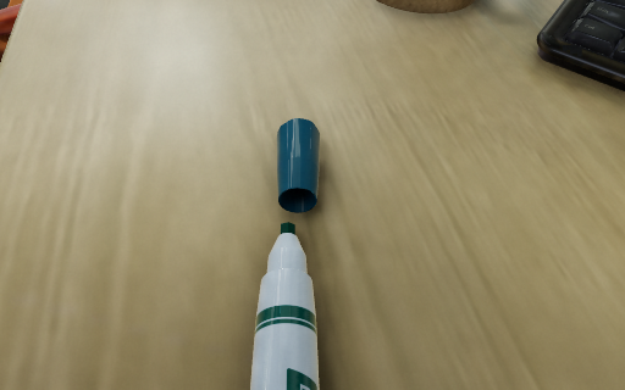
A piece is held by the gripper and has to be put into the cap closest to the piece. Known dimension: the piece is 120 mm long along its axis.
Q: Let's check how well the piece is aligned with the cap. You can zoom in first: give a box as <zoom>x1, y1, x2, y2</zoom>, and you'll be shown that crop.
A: <zoom>200, 140, 360, 300</zoom>
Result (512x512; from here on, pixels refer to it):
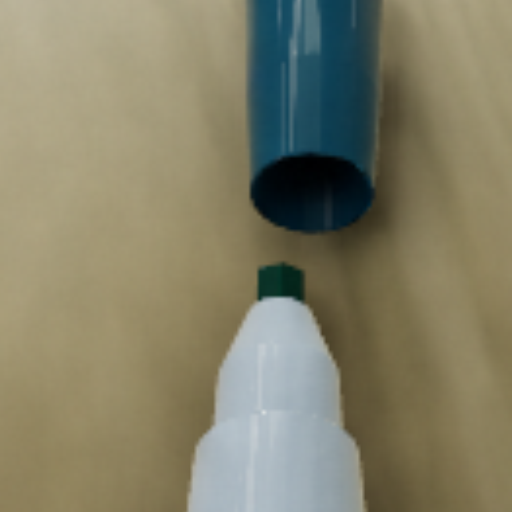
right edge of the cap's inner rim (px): x=370, y=195
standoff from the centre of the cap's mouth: 10.3 mm
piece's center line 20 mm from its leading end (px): x=272, y=421
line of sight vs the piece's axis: 50°
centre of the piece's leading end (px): x=276, y=264
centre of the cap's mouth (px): x=312, y=193
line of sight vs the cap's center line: 49°
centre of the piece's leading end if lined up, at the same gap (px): x=311, y=267
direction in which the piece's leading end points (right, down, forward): [-0.02, -0.72, 0.69]
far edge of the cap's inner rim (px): x=311, y=231
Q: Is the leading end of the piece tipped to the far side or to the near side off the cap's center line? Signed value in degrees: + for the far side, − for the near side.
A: 2
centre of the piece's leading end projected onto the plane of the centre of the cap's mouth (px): x=278, y=191
